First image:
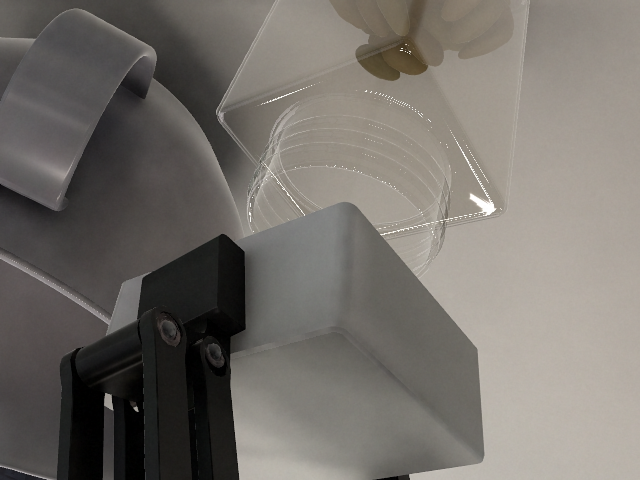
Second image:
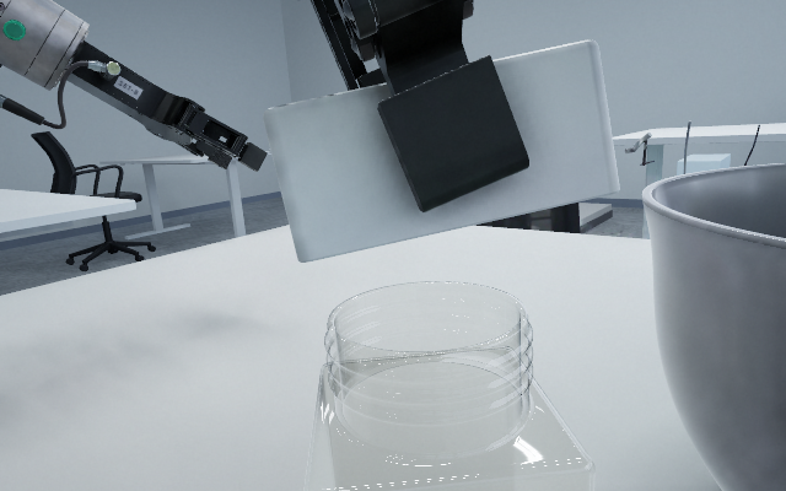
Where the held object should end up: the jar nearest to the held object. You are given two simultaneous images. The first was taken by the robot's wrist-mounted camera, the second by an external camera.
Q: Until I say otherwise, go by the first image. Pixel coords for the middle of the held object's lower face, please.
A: x=304, y=318
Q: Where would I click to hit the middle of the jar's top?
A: x=339, y=234
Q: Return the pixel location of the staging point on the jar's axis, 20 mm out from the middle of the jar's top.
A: x=318, y=304
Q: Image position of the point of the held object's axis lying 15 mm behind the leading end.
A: x=297, y=380
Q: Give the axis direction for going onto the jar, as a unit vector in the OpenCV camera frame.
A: [0.25, -0.75, 0.61]
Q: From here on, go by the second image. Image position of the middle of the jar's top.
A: x=426, y=311
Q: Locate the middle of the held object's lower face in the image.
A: x=437, y=214
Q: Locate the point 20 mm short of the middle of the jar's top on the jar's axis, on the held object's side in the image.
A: x=421, y=225
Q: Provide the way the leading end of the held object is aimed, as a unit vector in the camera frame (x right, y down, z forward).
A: [0.21, 0.97, 0.15]
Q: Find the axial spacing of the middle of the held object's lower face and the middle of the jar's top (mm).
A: 22
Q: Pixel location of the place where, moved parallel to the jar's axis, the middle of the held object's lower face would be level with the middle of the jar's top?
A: x=442, y=307
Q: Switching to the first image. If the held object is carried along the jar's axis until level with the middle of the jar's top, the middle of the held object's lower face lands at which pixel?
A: x=328, y=242
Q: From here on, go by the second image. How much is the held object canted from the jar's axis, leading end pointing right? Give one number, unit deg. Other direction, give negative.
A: 9
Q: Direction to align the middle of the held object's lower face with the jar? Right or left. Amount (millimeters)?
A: 4 mm left
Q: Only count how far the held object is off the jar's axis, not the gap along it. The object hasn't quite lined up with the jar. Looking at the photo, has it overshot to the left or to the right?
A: It has overshot to the right.
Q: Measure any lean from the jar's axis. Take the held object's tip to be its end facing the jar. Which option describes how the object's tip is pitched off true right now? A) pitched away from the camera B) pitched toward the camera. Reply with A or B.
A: B
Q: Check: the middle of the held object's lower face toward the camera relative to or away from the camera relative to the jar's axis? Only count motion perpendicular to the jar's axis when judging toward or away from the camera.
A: Away
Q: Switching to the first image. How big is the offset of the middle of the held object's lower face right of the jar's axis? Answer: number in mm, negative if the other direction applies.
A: -2
